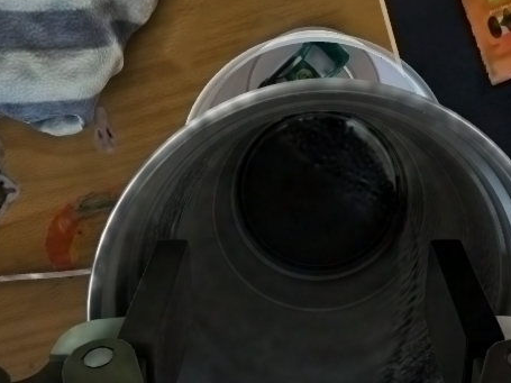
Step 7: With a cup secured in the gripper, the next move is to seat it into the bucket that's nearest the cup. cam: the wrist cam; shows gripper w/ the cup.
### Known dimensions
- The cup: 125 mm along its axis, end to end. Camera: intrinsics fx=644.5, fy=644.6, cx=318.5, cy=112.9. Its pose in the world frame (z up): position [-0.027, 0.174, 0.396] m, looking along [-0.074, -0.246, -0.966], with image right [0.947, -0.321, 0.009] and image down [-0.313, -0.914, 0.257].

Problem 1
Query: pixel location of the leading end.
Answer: (318, 189)

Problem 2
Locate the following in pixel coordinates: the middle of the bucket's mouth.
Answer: (316, 170)

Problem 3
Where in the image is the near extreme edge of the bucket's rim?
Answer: (313, 39)

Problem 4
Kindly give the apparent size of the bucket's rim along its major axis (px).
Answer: 260 px

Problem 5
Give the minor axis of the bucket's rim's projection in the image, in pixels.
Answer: 243 px

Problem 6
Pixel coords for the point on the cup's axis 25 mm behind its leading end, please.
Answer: (319, 203)

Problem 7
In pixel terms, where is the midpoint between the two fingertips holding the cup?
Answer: (310, 266)

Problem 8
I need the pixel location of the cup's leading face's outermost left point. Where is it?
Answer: (236, 190)

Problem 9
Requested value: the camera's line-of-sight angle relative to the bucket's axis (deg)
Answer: 20°

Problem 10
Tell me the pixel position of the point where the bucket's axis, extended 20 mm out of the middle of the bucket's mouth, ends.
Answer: (316, 187)

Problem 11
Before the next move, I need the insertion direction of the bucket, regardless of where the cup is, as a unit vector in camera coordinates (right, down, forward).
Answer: [-0.01, -0.26, 0.97]

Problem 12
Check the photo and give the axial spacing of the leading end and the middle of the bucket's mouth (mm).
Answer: 18.3 mm

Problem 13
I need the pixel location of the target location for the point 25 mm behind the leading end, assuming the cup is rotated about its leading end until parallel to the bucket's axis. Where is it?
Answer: (318, 215)

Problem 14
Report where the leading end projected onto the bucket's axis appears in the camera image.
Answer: (316, 185)

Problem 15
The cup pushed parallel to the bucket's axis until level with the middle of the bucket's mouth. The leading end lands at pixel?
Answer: (317, 173)

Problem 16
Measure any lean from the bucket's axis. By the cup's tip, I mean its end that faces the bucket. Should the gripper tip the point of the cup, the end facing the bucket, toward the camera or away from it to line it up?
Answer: Toward the camera

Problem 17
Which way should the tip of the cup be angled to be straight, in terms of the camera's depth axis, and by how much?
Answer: Toward the camera, 10°

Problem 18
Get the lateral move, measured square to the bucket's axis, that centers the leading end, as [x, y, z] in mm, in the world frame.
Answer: [-0.1, 1.5, 0.0]

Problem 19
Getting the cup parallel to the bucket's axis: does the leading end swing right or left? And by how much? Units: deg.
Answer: Right, 1°

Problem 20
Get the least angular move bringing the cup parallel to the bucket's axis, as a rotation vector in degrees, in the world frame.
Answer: [9, -4, 0]

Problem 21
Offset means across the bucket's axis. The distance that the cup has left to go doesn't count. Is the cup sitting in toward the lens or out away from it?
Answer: out

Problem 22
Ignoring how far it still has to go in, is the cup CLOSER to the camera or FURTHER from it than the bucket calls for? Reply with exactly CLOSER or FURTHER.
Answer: FURTHER

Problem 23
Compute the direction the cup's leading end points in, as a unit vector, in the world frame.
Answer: [-0.07, -0.16, -0.98]

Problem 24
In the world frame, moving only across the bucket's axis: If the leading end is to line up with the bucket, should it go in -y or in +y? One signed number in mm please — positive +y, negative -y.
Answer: +1.5

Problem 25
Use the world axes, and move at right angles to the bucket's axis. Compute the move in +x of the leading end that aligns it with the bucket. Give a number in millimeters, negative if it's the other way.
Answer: -0.1
